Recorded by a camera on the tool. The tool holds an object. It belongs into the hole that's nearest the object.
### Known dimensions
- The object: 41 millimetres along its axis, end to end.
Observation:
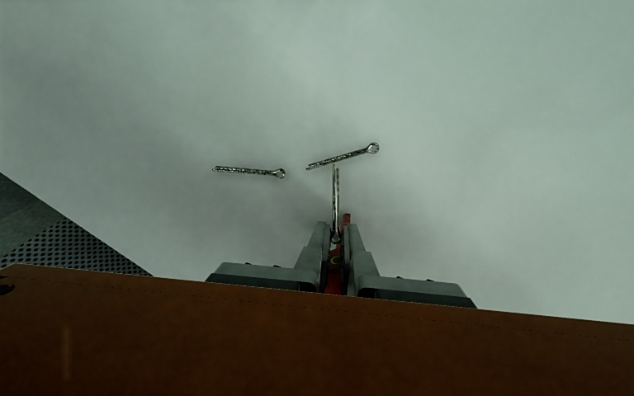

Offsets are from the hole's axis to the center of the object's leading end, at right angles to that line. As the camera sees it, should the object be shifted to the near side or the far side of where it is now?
the far side
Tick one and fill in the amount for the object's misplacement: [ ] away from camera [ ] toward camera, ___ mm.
Toward camera, 2 mm
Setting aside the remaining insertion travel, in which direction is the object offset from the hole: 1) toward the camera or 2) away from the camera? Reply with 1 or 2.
1
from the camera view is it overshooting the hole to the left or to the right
to the left
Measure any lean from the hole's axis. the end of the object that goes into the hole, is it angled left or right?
left
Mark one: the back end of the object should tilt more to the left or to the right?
left
